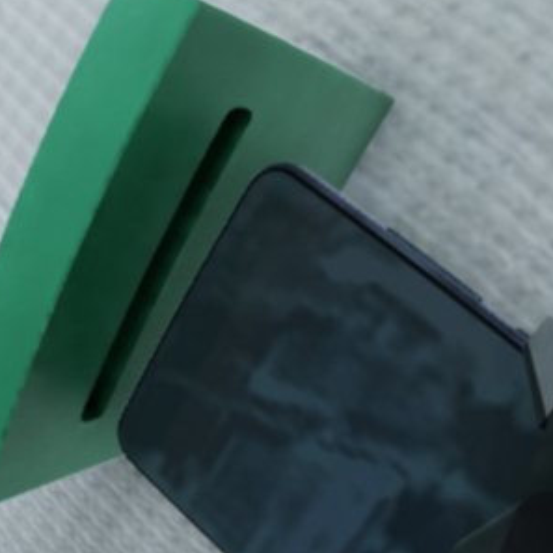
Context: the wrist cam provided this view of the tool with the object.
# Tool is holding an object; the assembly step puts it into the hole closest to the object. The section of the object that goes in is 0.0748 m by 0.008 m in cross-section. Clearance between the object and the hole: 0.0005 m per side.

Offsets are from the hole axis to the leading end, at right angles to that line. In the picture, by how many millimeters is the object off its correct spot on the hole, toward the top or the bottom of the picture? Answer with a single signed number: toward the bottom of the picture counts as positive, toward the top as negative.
+1.0 mm
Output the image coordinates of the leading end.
[185, 301]
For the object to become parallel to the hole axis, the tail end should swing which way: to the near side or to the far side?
Far side
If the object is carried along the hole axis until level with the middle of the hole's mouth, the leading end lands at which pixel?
[166, 287]
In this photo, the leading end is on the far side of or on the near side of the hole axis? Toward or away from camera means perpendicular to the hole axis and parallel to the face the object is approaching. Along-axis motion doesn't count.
Far side
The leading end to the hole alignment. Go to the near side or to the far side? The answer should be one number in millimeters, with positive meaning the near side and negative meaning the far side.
6.9
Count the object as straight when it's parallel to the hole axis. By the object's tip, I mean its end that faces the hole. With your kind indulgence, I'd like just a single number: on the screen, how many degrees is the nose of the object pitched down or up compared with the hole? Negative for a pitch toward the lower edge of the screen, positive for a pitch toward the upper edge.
+3.4°
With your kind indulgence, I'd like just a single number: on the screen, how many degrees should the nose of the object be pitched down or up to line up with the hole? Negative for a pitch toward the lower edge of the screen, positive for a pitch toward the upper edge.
-3.4°
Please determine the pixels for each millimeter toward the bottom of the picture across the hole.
4.9
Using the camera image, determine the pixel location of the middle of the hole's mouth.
[157, 274]
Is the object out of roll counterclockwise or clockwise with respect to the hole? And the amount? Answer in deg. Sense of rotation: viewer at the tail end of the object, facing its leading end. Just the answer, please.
Clockwise, 0.3°
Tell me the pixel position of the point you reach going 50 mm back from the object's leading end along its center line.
[361, 456]
